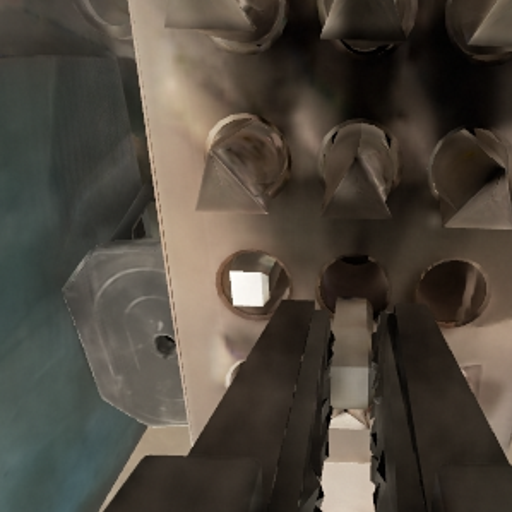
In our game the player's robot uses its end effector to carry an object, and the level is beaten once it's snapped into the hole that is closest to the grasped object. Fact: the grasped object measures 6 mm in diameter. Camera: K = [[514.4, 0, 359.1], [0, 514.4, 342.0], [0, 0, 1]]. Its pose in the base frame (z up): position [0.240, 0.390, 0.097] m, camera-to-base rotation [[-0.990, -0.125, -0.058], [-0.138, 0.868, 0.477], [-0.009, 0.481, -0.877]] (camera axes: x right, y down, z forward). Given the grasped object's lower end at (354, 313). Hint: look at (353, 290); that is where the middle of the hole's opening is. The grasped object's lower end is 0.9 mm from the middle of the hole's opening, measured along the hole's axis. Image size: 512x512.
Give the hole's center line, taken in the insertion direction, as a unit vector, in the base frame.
[0.00, 0.00, -1.00]
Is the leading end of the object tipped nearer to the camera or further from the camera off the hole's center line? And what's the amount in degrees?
5 deg further
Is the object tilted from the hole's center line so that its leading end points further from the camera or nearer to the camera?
Further
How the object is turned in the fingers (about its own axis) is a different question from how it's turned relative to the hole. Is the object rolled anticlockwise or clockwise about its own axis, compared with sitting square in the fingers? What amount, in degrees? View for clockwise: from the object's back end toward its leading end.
1 deg anticlockwise
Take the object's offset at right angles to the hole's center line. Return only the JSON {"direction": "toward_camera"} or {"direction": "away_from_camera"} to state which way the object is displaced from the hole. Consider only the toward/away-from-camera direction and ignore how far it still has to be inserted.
{"direction": "away_from_camera"}
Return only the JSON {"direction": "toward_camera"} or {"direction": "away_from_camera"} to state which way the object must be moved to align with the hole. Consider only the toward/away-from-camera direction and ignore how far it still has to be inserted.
{"direction": "toward_camera"}
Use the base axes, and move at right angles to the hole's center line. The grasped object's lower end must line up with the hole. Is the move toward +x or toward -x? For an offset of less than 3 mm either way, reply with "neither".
neither
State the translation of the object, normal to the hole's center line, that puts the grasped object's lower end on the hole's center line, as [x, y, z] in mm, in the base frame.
[0.7, -3.9, 0.0]
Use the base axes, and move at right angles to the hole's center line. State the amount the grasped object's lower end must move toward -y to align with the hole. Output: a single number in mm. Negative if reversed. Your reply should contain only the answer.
4
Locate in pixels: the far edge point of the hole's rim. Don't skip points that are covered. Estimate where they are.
(352, 322)
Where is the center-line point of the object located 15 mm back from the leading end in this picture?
(353, 349)
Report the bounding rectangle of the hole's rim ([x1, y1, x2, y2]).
[318, 256, 388, 321]
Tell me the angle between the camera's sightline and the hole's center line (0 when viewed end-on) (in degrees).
23
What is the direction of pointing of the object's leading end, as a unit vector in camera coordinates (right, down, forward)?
[0.00, -0.40, 0.91]
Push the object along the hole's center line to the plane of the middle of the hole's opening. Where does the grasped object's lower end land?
(354, 311)
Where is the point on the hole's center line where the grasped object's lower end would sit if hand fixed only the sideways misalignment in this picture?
(353, 292)
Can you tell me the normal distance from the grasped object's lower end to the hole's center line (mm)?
4
